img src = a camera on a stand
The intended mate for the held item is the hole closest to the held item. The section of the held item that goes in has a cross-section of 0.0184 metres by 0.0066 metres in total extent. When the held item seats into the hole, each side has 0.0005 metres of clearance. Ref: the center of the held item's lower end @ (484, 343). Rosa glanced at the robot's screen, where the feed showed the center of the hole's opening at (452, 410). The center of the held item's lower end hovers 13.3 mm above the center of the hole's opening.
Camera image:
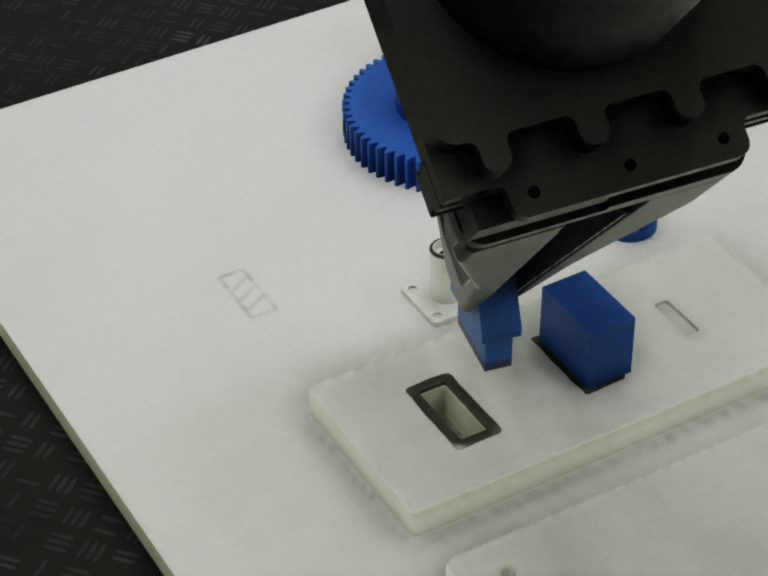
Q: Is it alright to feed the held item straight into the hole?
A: No. Roll the held item 12° counterclockwise, as seen from its rear end. Shift the held item 0.0072 m left and 0.0081 m closer to the camera. Then push it straight in.
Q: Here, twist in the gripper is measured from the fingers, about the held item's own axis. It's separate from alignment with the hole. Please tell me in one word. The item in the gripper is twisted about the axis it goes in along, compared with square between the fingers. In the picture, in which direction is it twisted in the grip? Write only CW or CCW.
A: CW
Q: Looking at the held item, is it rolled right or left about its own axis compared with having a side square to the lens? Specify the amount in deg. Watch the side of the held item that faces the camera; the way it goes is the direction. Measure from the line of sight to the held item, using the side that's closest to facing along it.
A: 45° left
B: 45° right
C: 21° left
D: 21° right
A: D
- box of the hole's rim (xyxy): [417, 380, 488, 440]
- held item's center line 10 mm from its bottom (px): (485, 310)
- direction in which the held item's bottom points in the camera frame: [0.00, 0.78, 0.62]
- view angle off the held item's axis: 50°
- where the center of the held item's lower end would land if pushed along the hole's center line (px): (483, 387)
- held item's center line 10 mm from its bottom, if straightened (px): (484, 310)
